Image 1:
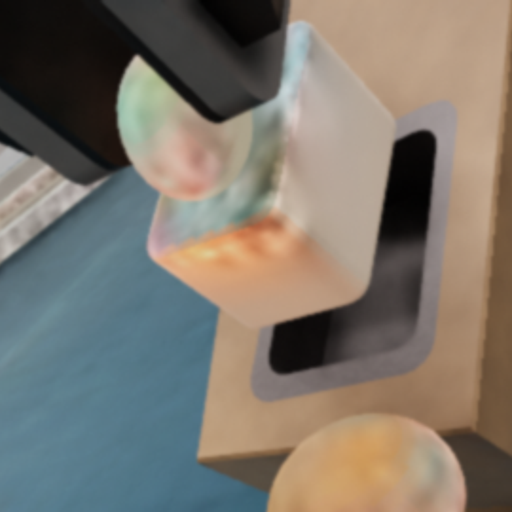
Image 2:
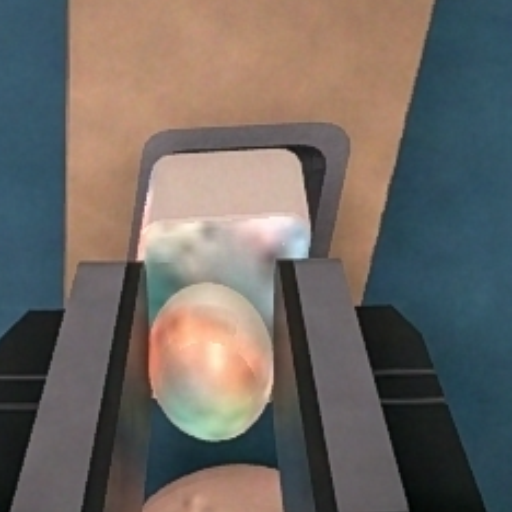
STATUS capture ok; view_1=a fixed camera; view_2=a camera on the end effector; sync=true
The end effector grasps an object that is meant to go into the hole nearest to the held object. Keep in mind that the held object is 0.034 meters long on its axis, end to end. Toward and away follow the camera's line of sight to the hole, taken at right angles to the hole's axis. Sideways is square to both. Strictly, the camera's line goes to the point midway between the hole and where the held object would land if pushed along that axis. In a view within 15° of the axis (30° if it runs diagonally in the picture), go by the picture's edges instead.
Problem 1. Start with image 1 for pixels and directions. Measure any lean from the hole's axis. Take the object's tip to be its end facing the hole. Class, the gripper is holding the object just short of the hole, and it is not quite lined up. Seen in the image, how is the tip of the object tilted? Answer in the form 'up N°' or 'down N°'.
down 3°

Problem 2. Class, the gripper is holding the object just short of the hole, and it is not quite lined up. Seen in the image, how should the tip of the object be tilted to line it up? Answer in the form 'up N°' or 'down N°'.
up 3°

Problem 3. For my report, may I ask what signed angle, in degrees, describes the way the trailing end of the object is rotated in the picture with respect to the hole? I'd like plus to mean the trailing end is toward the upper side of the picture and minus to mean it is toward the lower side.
+3°

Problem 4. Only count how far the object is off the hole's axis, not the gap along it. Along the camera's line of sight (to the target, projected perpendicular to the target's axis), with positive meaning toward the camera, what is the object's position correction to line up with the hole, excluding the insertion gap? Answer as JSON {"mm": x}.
{"mm": 4}

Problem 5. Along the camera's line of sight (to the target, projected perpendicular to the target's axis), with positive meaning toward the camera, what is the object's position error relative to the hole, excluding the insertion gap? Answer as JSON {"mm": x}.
{"mm": -4}

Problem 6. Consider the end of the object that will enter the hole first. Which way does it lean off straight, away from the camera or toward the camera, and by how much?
Toward the camera, 3°

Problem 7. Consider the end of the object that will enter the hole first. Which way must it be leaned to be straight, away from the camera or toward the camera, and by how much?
Away from the camera, 3°

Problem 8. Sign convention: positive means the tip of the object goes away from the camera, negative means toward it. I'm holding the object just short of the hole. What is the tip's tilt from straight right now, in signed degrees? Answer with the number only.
-3
